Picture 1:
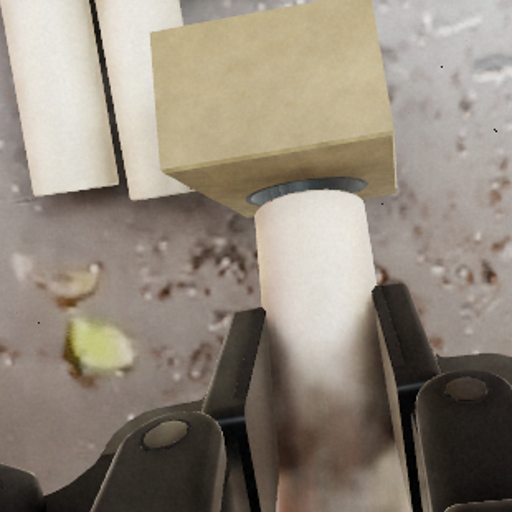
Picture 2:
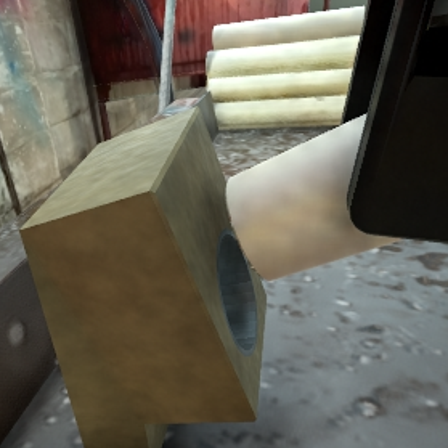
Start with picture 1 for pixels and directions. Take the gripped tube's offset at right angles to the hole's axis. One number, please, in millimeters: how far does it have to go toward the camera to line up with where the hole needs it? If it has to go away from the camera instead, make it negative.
-13.6 mm
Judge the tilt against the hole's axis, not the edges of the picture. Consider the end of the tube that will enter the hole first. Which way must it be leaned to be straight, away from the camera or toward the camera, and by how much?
Toward the camera, 9°
